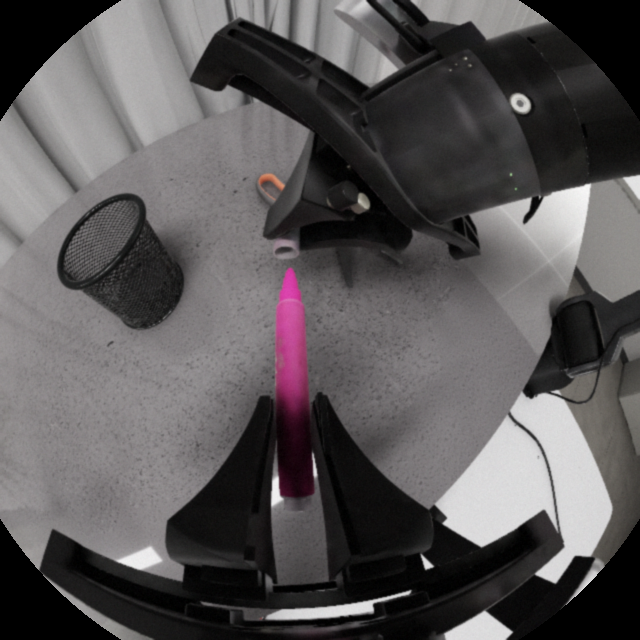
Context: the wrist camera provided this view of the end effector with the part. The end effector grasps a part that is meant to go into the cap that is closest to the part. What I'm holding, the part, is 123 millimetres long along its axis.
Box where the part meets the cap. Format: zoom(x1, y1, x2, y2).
zoom(240, 220, 340, 320)
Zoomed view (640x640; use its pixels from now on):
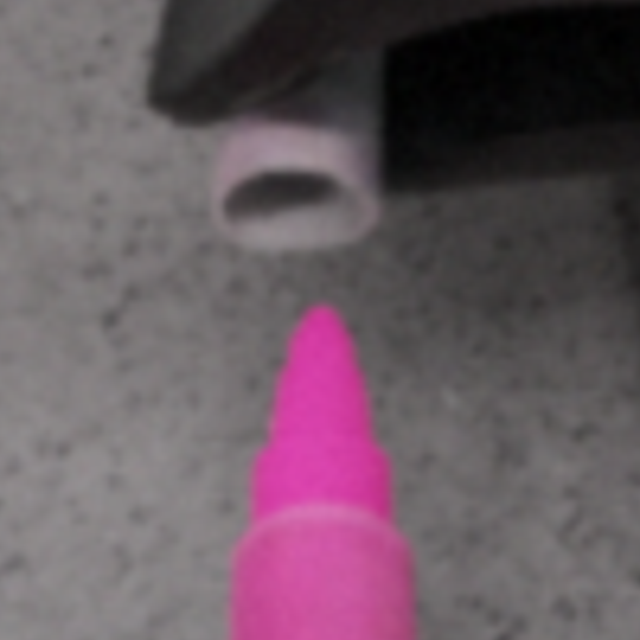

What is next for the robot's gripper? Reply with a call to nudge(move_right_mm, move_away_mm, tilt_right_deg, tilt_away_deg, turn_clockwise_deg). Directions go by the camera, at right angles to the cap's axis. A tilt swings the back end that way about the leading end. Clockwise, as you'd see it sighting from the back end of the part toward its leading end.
nudge(-2.9, -4.6, -1, 9, 0)
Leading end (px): [321, 309]
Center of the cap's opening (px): [292, 210]
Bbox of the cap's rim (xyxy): [222, 170, 362, 247]
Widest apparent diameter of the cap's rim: 140 px
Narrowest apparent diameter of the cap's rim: 77 px
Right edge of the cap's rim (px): [363, 212]
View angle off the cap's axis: 57°
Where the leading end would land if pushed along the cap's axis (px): [323, 238]
